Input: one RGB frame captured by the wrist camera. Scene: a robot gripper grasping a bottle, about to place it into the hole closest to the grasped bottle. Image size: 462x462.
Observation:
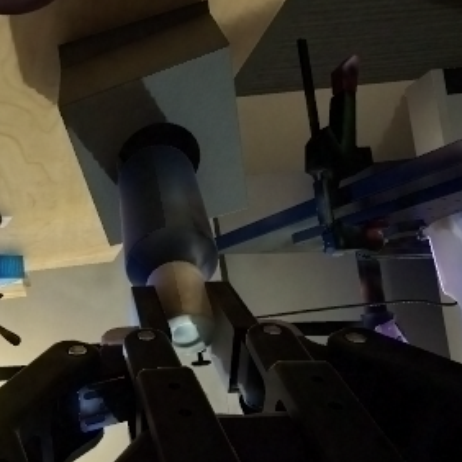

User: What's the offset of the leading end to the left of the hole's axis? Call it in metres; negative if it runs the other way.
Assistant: 0.003
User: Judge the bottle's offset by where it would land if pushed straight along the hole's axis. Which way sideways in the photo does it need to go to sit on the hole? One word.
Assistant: right
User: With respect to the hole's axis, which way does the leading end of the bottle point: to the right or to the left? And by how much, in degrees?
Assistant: 1° left
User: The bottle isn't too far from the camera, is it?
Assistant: Yes, it is.
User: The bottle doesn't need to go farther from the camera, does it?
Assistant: No, it doesn't.
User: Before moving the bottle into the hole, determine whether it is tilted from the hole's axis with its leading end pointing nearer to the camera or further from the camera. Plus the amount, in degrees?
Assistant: 1° further
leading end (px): (155, 178)
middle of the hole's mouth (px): (158, 162)
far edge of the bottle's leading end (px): (161, 209)
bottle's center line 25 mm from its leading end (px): (161, 206)
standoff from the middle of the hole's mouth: 0.003 m
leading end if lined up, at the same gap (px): (158, 165)
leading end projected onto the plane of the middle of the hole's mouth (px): (154, 175)
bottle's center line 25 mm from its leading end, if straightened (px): (160, 207)
